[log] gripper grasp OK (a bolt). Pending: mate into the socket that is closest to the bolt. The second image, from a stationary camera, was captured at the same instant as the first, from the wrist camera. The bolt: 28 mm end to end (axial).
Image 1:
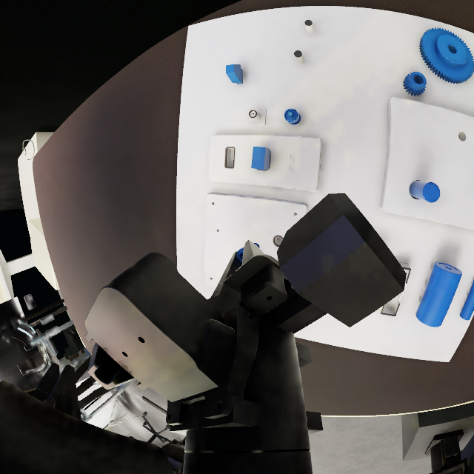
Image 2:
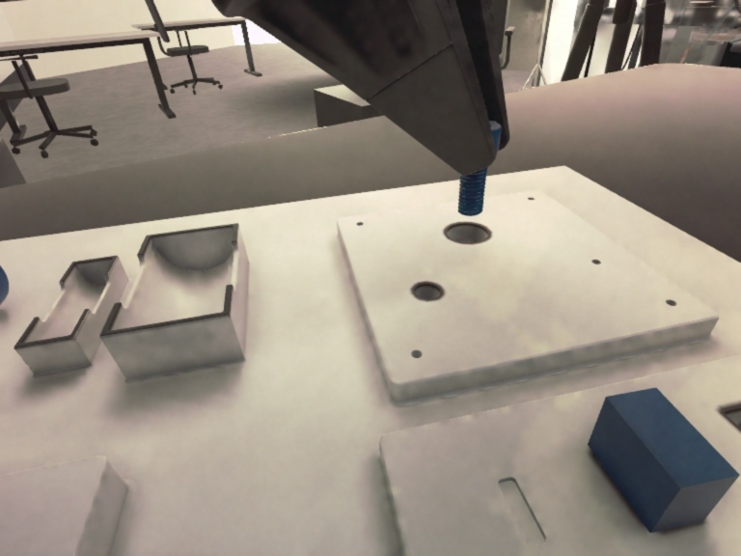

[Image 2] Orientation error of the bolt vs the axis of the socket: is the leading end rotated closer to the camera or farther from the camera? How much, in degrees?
farther, 1°
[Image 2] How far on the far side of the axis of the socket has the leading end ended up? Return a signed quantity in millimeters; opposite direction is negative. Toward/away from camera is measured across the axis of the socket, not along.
5.3
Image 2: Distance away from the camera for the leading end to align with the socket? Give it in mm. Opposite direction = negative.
-5.3
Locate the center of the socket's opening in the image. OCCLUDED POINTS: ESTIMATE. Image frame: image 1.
x=278, y=241
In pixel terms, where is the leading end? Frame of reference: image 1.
x=255, y=246
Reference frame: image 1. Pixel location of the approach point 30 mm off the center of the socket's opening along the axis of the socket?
x=270, y=249
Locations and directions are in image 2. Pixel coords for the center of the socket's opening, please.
x=427, y=291
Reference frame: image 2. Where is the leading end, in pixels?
x=470, y=211
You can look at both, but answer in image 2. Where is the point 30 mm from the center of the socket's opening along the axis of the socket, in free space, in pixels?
x=429, y=217
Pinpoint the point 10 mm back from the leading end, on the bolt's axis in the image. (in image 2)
x=473, y=183
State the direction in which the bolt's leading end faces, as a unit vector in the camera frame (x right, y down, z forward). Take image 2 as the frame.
[0.04, 0.82, 0.58]
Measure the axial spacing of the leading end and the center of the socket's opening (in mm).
30.1 mm
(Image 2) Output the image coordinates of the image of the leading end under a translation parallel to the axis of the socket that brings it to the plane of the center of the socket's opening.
x=463, y=285
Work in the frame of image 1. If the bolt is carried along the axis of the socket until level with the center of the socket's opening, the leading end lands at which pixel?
x=265, y=238
